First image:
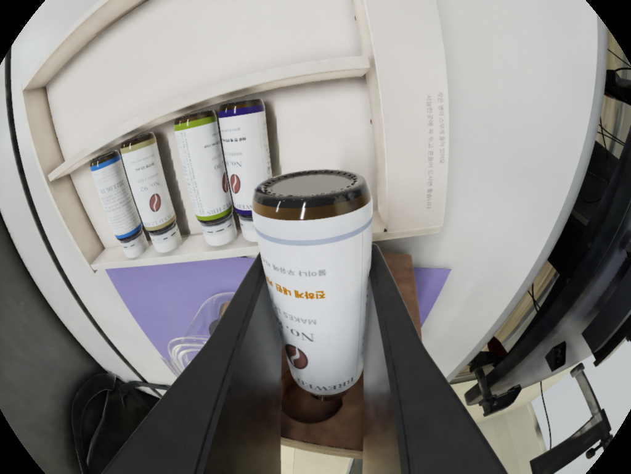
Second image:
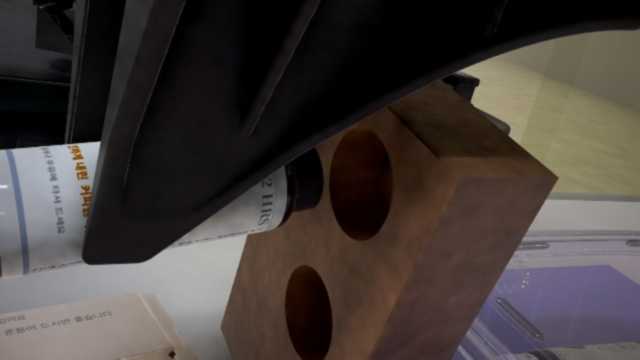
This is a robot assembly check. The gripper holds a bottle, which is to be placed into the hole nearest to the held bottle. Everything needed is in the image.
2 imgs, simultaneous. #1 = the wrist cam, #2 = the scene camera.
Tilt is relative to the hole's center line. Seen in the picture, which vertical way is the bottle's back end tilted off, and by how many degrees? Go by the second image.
Down, 6.9°

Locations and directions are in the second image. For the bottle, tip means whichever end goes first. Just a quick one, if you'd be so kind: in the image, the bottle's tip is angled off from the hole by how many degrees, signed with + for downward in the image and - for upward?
-6.9°

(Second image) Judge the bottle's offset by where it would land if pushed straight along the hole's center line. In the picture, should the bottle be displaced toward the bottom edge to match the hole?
Yes

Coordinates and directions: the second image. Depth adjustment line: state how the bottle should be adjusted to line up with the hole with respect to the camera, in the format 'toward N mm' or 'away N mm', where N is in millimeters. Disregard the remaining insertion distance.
toward 6.3 mm

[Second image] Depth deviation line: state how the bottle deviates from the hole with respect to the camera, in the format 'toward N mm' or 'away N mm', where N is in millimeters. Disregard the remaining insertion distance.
away 6.3 mm

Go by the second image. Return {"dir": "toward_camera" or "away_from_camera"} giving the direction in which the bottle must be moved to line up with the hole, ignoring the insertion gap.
{"dir": "toward_camera"}
